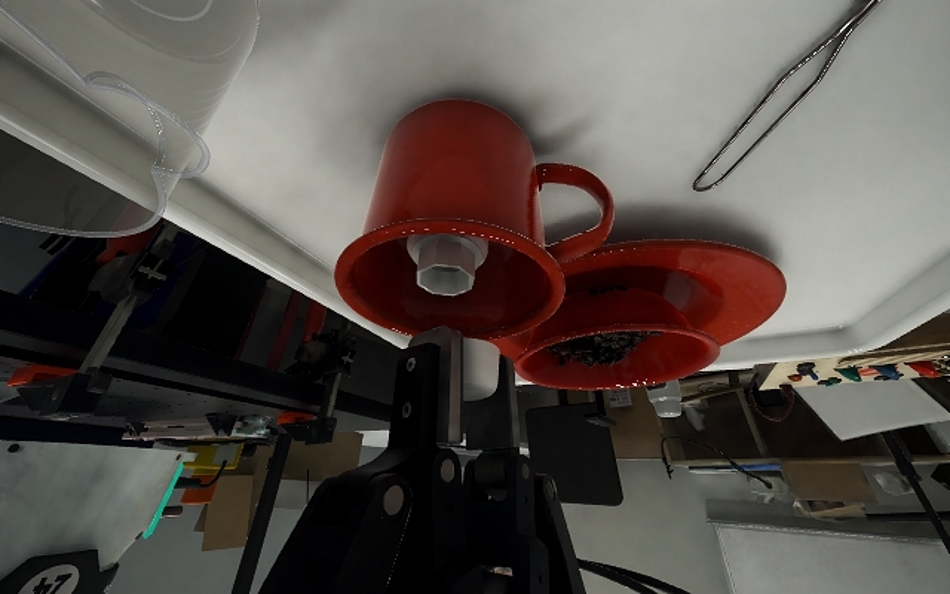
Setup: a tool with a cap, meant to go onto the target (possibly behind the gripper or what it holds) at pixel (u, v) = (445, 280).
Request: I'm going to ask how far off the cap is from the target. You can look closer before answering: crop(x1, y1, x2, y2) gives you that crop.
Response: crop(390, 240, 550, 400)
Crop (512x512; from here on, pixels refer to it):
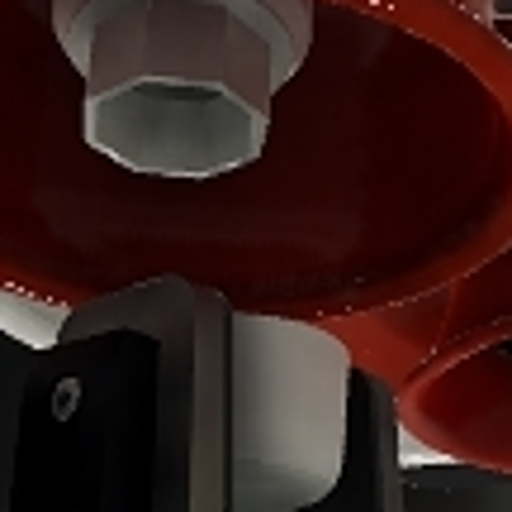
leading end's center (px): [223, 359]
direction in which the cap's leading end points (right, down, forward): [0.00, -0.87, 0.49]
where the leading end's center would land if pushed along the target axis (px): [233, 157]
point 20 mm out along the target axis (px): [163, 264]
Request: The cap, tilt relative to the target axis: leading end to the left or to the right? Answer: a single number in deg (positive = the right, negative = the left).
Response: -1
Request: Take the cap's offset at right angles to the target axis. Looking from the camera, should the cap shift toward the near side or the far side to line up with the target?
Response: Near side
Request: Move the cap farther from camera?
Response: No
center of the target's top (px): [174, 129]
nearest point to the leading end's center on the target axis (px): [157, 338]
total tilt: 1 deg
